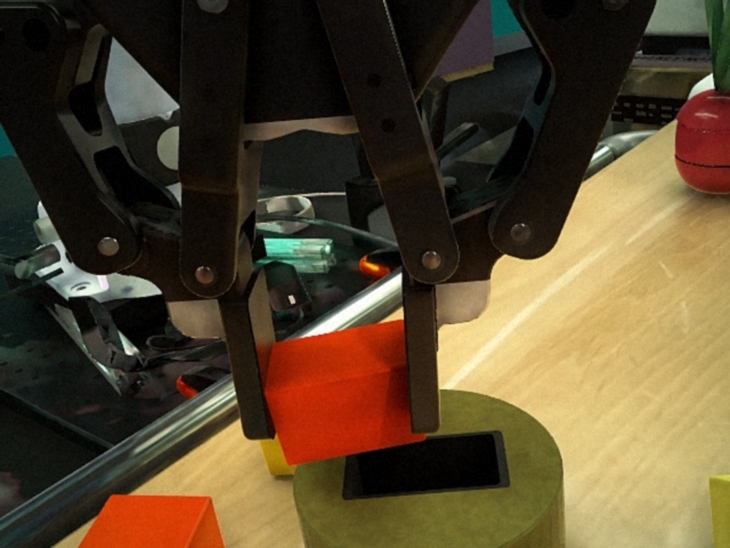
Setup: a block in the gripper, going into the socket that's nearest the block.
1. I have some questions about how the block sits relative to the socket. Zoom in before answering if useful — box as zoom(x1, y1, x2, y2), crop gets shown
zoom(120, 108, 560, 548)
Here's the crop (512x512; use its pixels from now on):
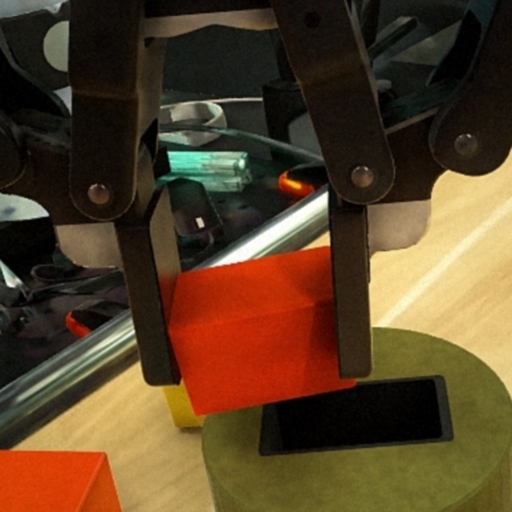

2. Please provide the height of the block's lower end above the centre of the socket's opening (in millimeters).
11.6 mm

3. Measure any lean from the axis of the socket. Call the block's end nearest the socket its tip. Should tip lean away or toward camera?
toward

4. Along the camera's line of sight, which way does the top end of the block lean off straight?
Toward the camera

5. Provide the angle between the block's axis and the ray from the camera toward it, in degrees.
38°

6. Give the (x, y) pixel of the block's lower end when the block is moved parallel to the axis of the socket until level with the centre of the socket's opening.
(278, 410)

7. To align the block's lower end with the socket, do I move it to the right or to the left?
Right

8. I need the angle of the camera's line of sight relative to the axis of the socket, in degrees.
51°

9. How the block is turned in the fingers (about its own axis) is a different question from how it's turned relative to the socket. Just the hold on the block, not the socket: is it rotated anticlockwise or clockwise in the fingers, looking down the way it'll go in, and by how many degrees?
Anticlockwise, 9°

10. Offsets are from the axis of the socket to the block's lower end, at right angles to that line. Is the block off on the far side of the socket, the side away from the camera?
Yes

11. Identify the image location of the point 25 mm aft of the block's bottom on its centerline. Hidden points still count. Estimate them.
(255, 298)

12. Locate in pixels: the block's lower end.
(271, 369)

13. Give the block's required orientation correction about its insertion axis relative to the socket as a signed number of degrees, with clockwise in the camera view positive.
7°

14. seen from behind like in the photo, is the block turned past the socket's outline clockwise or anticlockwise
anticlockwise
